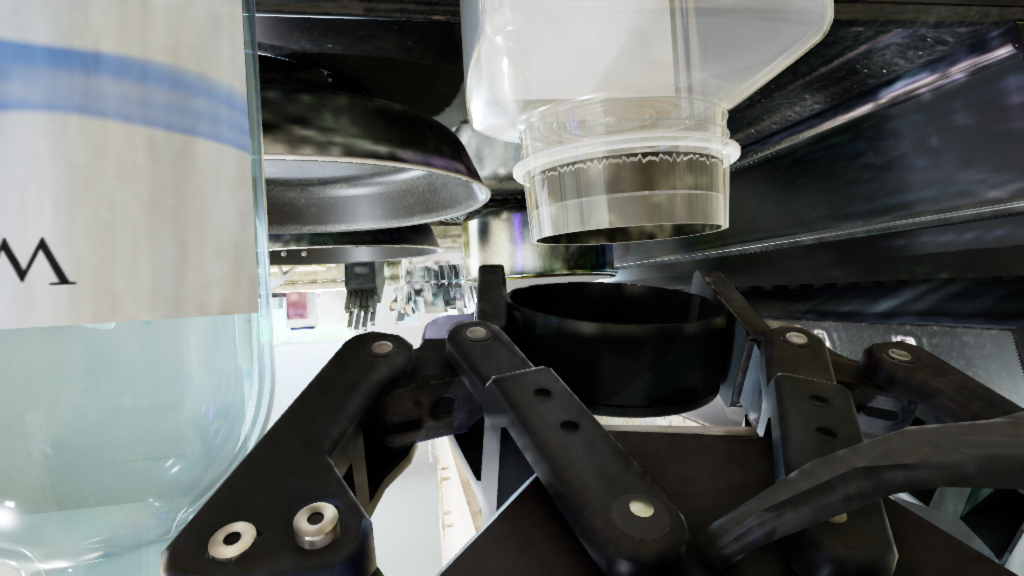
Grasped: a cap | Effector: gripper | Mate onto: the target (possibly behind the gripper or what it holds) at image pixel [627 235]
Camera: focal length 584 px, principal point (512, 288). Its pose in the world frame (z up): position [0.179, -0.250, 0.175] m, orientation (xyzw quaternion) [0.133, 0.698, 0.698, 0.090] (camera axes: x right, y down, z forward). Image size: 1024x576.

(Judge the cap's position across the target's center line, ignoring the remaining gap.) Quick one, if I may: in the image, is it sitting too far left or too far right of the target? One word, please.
left

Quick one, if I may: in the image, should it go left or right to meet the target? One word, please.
right

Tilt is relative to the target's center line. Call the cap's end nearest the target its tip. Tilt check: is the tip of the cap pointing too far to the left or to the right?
right

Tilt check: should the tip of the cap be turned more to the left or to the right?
left

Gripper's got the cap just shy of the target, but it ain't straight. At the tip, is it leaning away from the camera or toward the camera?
Toward

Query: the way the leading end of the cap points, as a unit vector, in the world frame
[-0.14, -0.15, -0.98]

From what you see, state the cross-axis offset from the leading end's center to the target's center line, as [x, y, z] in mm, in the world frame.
[-4.4, 2.6, 0.0]

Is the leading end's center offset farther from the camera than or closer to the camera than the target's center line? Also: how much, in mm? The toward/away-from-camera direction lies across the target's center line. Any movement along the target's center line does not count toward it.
Hard to tell from this view: somewhere between 5 mm closer and 7 mm farther. A closer look or another angle would help.

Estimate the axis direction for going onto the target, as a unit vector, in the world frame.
[0.00, 0.00, -1.00]
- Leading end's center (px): (611, 299)
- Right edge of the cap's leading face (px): (725, 306)
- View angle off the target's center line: 85°
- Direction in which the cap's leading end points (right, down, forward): [0.03, -0.98, -0.18]
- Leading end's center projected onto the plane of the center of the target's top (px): (608, 236)
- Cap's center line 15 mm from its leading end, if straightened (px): (615, 359)
